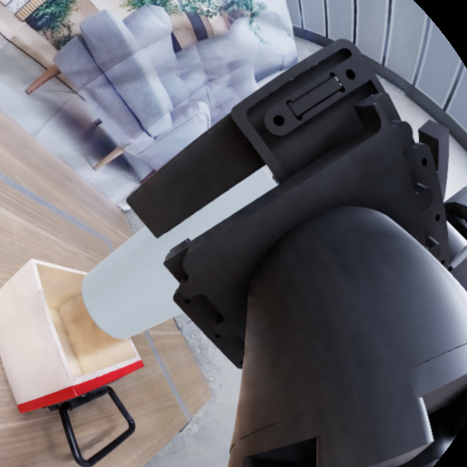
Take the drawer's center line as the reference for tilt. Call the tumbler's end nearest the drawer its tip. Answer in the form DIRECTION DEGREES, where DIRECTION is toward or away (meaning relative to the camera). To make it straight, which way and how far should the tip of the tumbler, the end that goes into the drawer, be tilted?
toward 4

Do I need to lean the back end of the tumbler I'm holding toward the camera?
No.

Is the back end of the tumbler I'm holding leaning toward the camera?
Yes.

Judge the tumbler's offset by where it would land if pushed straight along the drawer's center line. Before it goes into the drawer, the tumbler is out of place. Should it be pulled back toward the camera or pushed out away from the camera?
Pulled back

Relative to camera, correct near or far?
Near

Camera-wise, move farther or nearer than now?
Nearer
